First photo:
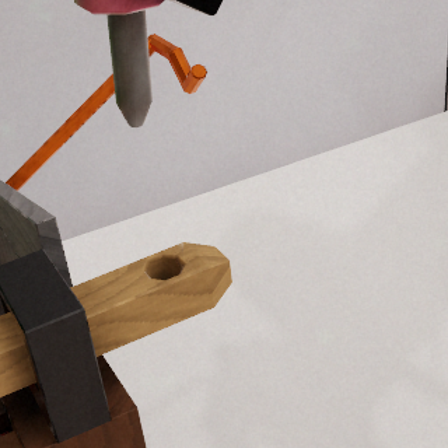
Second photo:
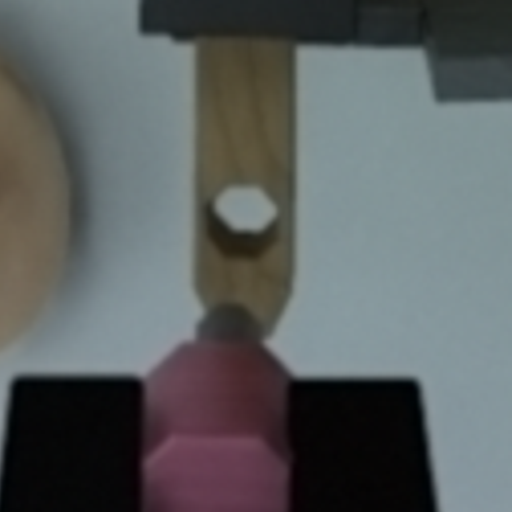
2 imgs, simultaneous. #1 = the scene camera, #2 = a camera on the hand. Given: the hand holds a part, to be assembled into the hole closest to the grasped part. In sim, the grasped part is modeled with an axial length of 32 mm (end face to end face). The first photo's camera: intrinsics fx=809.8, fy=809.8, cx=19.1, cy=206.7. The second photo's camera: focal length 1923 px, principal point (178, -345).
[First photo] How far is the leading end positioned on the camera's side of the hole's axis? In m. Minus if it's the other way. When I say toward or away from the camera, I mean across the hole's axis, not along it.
-0.0005

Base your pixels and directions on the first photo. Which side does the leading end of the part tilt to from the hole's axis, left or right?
Left
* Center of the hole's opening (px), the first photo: (163, 266)
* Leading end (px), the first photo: (136, 125)
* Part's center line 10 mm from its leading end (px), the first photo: (130, 62)
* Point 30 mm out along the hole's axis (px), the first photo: (136, 108)
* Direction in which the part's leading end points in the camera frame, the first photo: [0.15, 0.87, 0.48]
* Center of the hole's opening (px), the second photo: (243, 222)
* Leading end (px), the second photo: (231, 315)
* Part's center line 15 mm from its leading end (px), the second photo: (224, 407)
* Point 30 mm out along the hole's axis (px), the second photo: (220, 331)
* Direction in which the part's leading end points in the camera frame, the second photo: [0.06, -0.07, 1.00]
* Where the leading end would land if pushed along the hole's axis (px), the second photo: (249, 219)
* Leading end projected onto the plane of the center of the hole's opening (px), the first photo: (161, 265)
